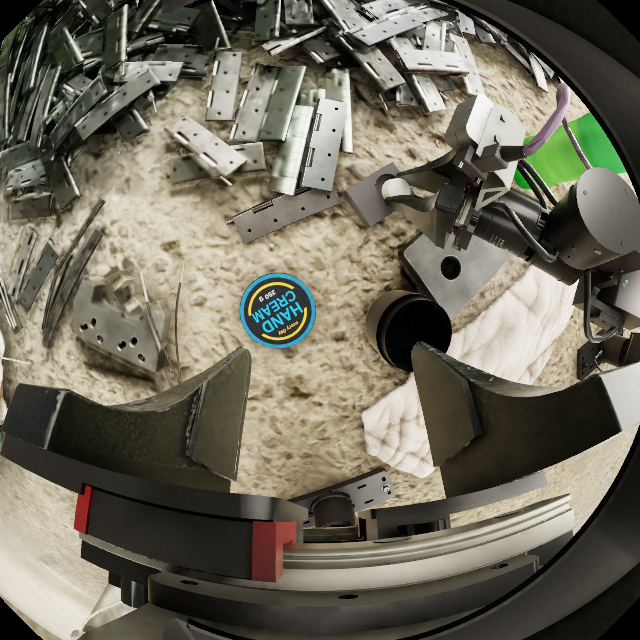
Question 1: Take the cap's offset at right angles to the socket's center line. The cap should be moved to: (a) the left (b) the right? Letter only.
a

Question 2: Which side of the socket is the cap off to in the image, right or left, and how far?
Right, 2.2 mm

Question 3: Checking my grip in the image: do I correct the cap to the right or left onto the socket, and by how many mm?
Left, 2.2 mm

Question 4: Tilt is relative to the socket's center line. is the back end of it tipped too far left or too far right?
right

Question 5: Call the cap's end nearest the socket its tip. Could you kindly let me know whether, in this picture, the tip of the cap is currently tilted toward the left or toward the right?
The tip is tilted toward the left.

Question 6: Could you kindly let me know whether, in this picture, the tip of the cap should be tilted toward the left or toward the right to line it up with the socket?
The tip should be tilted toward the right.

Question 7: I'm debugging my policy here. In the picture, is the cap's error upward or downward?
Downward

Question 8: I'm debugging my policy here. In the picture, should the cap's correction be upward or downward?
Upward
